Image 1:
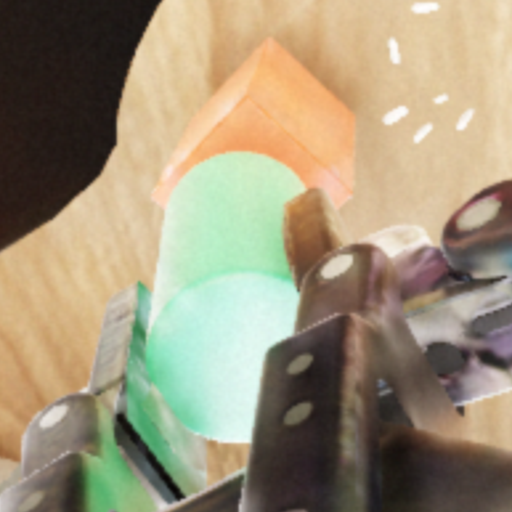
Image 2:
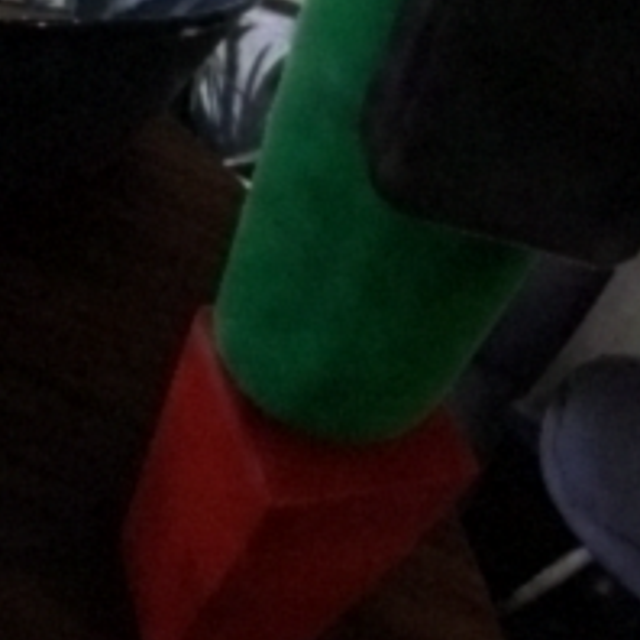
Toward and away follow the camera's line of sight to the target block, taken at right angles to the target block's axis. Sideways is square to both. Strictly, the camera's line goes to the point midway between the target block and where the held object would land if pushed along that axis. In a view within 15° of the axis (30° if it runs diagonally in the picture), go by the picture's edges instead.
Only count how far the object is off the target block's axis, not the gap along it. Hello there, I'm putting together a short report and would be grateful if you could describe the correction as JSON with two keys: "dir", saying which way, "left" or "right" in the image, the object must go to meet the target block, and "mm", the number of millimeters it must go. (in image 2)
{"dir": "right", "mm": 3.7}
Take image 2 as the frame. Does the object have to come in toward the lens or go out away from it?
in
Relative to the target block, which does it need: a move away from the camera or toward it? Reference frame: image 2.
toward
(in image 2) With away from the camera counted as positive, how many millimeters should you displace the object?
-2.1 mm
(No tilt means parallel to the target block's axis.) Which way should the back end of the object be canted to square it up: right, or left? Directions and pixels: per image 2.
It should be canted right.
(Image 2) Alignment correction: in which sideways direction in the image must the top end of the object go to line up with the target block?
Right
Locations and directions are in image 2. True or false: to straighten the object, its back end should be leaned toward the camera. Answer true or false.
false
